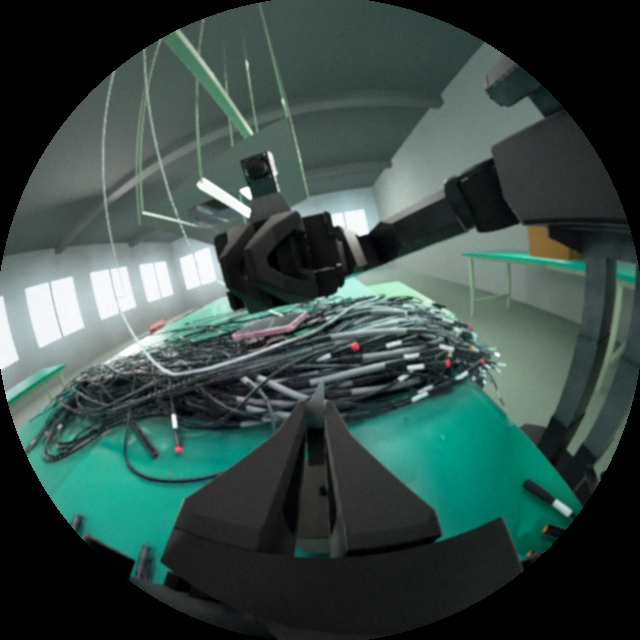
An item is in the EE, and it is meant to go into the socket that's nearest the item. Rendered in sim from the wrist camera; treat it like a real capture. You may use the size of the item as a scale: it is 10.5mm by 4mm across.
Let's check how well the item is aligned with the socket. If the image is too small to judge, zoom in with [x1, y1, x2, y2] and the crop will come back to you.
[260, 410, 360, 510]
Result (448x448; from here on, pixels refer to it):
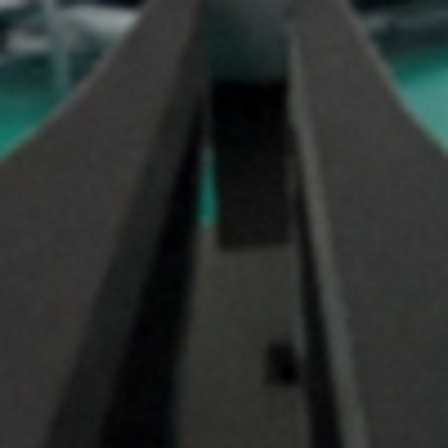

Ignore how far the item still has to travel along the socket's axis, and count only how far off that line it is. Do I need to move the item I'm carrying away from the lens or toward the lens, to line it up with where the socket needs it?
I need to move it toward the lens.

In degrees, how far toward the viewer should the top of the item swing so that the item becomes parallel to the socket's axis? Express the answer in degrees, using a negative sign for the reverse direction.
-5.7

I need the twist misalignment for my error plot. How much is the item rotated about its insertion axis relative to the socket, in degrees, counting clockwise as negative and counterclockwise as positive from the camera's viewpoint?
7.2°

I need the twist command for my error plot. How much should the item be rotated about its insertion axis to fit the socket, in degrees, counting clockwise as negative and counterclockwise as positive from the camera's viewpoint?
-7.2°

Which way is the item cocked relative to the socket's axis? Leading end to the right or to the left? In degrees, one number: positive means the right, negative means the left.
-10.0

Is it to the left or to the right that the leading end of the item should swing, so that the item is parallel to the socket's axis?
Right

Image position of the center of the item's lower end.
(255, 242)

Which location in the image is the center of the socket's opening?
(315, 360)

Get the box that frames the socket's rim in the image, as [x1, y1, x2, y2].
[264, 333, 368, 387]

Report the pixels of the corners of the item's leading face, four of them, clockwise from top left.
(214, 233), (293, 226), (297, 249), (216, 256)

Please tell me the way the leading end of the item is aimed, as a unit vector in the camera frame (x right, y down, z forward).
[0.00, 0.95, 0.32]

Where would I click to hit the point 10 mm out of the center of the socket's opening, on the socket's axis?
(302, 327)

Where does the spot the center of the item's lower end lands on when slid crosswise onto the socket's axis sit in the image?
(284, 278)

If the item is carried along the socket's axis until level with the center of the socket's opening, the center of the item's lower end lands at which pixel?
(288, 327)
